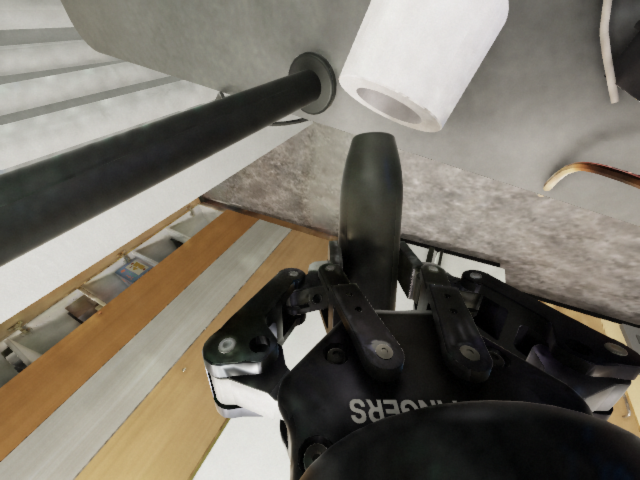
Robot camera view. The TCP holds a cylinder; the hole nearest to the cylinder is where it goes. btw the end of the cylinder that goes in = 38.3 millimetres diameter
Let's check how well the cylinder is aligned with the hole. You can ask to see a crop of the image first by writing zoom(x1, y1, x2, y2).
zoom(130, 10, 490, 370)
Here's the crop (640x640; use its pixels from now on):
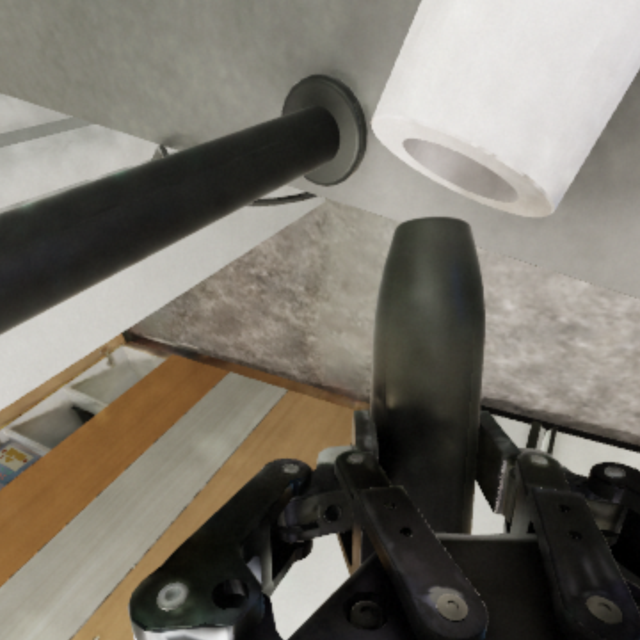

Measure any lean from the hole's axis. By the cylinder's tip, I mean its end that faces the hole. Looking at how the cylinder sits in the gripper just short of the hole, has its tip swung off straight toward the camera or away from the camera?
Its tip has swung 9° away from the camera.

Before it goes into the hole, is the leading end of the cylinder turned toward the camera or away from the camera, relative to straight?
away

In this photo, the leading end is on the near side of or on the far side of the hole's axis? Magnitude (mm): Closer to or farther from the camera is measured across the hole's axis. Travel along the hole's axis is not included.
Hard to tell from this view: probably between 7.0 mm to the near side and 4.0 mm to the far side. I'd look again from closer, or from another side.

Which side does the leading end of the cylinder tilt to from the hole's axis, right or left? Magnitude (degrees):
Left, 26°

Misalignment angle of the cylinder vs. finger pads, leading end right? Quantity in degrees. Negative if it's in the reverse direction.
0
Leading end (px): (432, 224)
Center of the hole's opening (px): (459, 172)
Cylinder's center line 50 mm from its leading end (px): (425, 371)
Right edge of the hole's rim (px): (516, 201)
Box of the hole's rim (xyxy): [402, 138, 518, 202]
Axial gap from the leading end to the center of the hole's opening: 17.3 mm
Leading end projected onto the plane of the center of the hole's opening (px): (459, 171)
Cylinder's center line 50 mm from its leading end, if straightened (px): (366, 354)
